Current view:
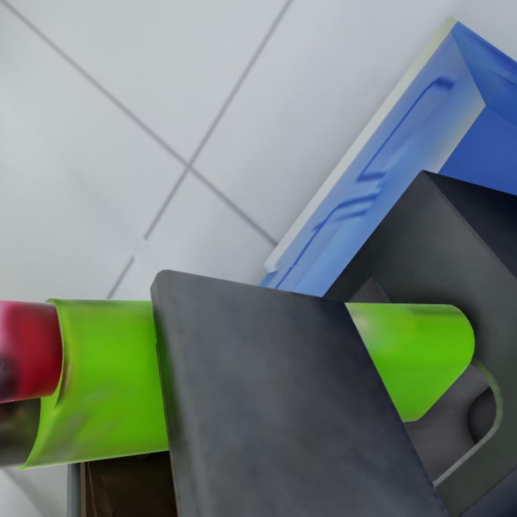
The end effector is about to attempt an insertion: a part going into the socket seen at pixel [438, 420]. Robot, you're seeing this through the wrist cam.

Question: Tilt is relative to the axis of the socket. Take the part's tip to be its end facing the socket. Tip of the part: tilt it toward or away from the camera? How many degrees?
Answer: Away, 3.8°
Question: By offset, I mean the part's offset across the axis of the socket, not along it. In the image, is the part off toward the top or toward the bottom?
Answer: Top
